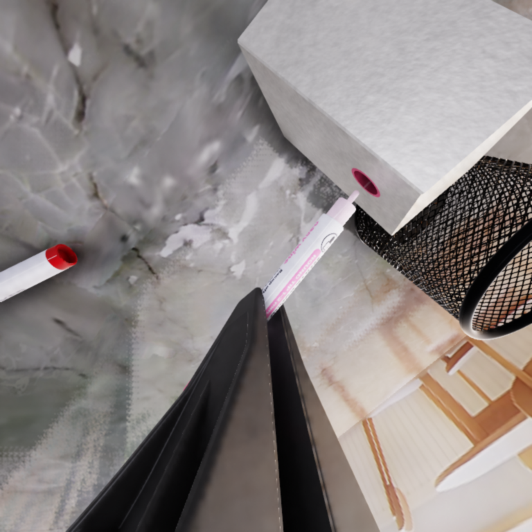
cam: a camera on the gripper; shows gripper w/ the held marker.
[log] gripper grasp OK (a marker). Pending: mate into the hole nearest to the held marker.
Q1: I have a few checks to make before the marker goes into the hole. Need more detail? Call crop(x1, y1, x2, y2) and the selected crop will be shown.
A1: crop(280, 170, 390, 280)
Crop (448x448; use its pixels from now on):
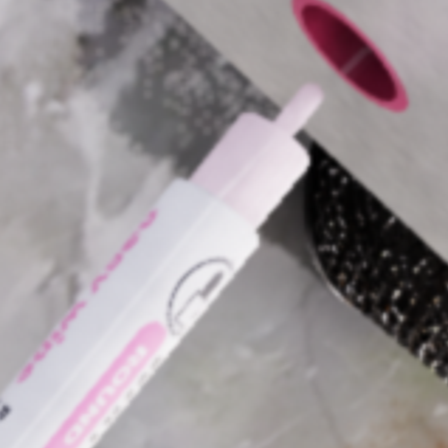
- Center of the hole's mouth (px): (348, 53)
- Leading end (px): (318, 86)
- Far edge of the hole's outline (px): (335, 66)
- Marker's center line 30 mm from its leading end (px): (110, 340)
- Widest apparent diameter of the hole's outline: 130 px
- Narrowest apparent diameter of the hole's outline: 39 px
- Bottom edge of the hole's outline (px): (393, 100)
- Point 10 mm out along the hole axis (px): (261, 135)
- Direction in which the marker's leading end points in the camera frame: [0.62, -0.78, -0.10]
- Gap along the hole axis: 3.2 mm
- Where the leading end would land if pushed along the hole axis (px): (345, 60)
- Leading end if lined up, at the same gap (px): (320, 79)
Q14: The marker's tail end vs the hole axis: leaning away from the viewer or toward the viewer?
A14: Toward
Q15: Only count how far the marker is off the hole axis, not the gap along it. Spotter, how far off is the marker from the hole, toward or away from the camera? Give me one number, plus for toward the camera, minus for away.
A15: -2.1 mm
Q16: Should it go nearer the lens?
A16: Yes
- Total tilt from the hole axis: 10 degrees
